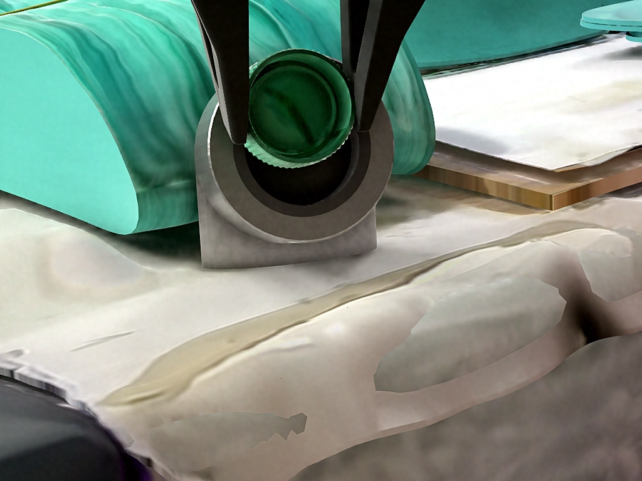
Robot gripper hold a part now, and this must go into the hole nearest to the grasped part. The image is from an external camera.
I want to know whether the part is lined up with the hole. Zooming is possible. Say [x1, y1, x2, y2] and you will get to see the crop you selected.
[130, 0, 460, 330]
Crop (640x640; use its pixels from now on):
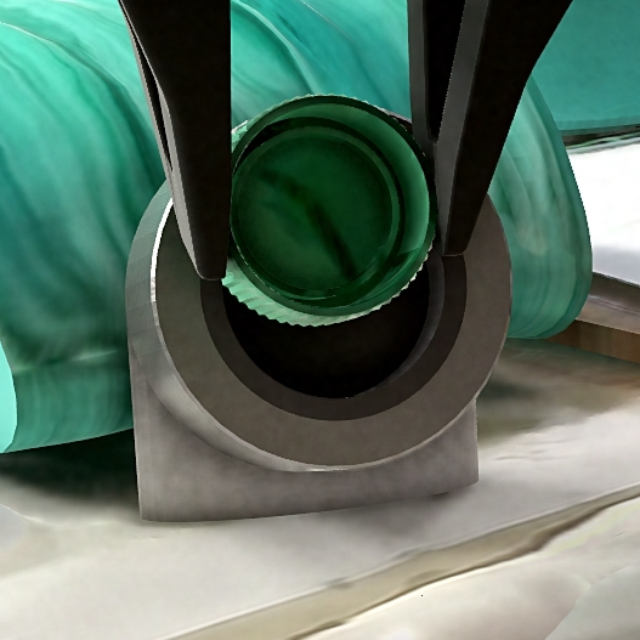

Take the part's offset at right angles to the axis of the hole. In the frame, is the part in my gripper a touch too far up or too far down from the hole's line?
up

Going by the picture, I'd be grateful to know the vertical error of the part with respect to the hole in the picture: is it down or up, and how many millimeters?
Up, 9 mm

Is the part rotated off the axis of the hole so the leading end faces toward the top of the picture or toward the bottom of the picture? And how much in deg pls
0.1 deg down

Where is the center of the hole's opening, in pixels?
(334, 284)

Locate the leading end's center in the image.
(306, 216)

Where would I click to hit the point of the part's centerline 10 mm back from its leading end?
(319, 210)

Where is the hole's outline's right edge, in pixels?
(444, 286)

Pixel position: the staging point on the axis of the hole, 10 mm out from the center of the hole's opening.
(348, 280)

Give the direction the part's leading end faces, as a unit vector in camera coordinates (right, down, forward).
[-0.20, 0.01, 0.98]

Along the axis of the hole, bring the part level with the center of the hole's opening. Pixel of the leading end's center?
(289, 223)
